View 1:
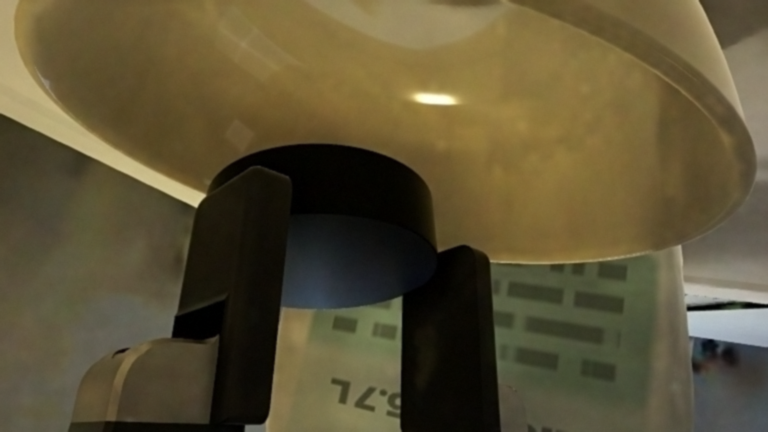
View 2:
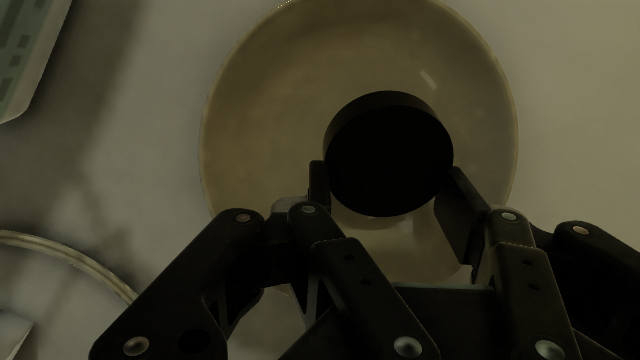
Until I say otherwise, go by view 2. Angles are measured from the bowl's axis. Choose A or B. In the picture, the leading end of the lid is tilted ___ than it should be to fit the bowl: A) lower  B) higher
B

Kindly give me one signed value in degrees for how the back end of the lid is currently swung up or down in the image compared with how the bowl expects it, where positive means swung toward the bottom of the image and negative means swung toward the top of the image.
+20°

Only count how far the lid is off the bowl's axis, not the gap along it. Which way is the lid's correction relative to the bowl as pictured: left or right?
Left

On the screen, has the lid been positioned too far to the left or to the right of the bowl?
It has been positioned too far to the right.

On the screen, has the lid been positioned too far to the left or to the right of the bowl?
It has been positioned too far to the right.

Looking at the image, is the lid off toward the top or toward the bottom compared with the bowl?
It's off toward the top of the image.

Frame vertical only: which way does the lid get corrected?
Toward the bottom
